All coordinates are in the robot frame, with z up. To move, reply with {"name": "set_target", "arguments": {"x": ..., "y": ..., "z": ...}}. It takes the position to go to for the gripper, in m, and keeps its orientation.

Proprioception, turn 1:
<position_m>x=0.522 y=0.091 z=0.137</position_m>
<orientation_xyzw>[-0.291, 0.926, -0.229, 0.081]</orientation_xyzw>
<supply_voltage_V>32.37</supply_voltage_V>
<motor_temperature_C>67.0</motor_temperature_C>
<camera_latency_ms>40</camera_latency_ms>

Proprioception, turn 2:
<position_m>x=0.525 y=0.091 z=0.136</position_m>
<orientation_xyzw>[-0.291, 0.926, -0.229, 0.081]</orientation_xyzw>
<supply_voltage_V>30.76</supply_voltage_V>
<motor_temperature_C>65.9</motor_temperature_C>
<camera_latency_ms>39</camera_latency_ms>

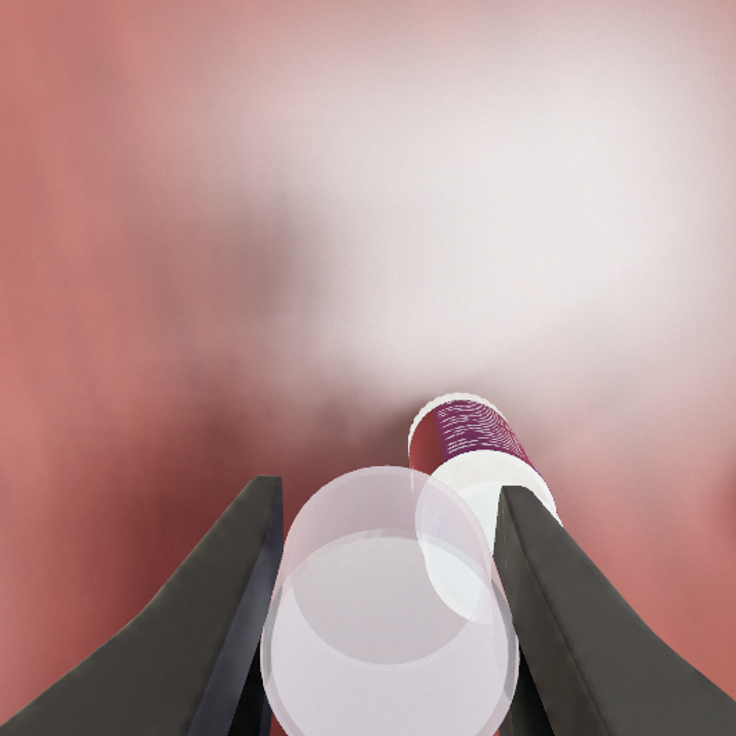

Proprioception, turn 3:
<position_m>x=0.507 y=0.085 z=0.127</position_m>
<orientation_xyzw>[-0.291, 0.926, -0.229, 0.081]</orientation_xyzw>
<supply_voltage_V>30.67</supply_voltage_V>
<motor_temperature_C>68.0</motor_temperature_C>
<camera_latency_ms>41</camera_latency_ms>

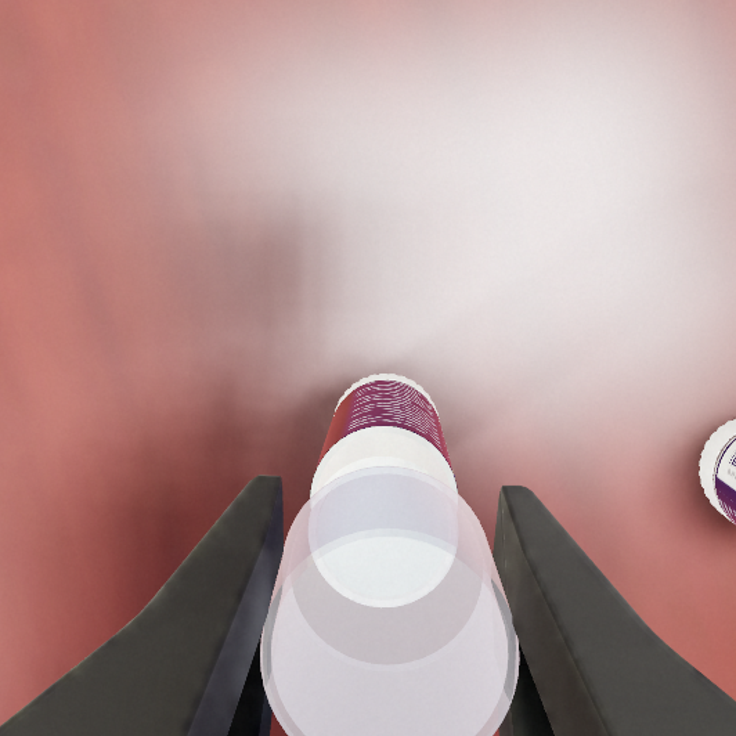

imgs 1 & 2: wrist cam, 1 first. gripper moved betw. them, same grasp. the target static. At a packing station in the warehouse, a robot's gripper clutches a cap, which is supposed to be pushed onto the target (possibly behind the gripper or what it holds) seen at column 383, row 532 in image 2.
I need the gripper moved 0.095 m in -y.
{"name": "set_target", "arguments": {"x": 0.507, "y": -0.010, "z": 0.127}}
